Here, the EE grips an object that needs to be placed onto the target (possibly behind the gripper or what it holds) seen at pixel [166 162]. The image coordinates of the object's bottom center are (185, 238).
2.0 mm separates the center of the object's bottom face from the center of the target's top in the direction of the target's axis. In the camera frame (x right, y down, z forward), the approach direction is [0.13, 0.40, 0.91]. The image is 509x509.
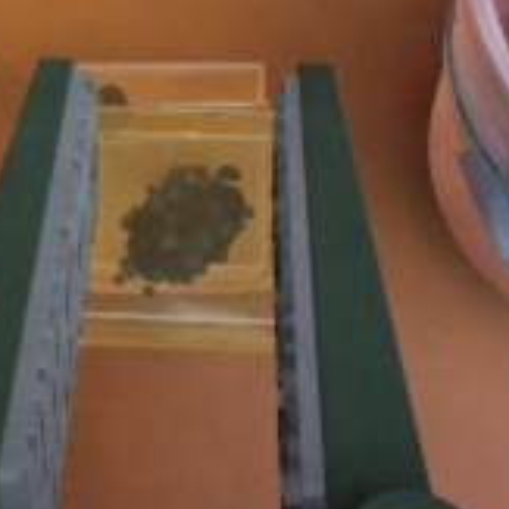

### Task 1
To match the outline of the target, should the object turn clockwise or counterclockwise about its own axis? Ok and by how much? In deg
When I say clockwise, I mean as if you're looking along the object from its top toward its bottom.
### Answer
0°
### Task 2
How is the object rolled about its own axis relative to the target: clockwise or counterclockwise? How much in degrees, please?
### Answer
0°
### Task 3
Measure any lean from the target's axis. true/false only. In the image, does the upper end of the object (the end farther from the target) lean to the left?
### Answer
false
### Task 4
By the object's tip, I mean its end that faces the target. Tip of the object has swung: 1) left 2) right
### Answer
1
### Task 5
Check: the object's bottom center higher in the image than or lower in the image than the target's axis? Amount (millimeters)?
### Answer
lower, 12.0 mm
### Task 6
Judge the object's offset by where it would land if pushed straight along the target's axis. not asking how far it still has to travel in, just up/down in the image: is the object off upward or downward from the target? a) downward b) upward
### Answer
a
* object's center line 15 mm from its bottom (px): (182, 211)
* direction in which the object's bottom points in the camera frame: [0.08, 0.42, 0.90]
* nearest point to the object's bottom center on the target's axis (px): (165, 158)
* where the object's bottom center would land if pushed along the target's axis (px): (186, 241)
